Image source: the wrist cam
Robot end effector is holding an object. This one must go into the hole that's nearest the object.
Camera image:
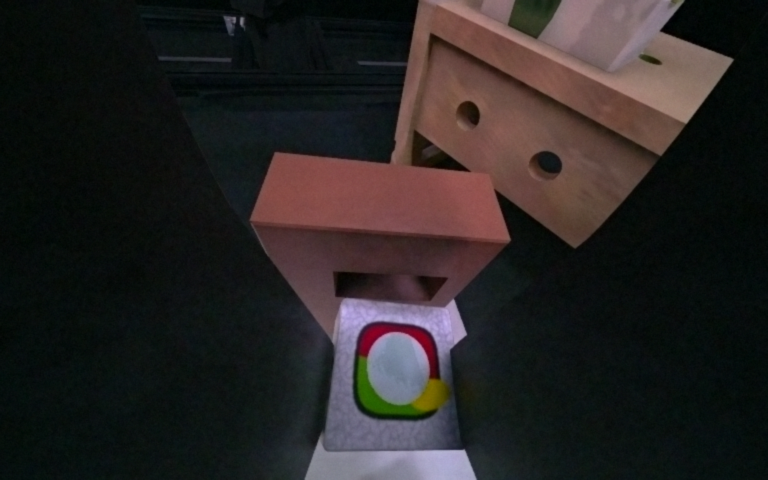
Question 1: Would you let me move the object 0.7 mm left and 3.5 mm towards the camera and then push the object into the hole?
Not yet. Turn the object 7 degrees counterclockwise, as seen from its rear end. Then make that move, and slide it straight in.

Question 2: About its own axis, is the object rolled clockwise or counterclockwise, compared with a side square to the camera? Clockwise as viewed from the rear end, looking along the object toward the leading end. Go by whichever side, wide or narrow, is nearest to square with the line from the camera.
Clockwise

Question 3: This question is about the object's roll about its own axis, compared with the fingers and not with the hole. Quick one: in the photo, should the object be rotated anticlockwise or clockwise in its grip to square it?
It should be rotated anticlockwise in its grip.

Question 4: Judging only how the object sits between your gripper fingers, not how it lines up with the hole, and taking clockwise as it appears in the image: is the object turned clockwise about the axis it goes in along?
Yes

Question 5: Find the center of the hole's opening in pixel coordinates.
x=387, y=288

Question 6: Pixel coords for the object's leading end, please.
x=389, y=312

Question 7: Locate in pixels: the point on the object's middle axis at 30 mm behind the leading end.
x=389, y=415

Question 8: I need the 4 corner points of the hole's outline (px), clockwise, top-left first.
x=332, y=271, x=448, y=277, x=429, y=301, x=335, y=297

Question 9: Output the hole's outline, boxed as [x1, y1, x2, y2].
[332, 271, 448, 301]

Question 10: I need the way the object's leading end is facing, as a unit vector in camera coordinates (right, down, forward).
[0.01, -0.83, 0.56]

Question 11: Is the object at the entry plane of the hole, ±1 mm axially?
No

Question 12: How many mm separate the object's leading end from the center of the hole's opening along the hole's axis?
7.9 mm

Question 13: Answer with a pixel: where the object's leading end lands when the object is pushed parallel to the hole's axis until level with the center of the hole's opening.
x=389, y=291
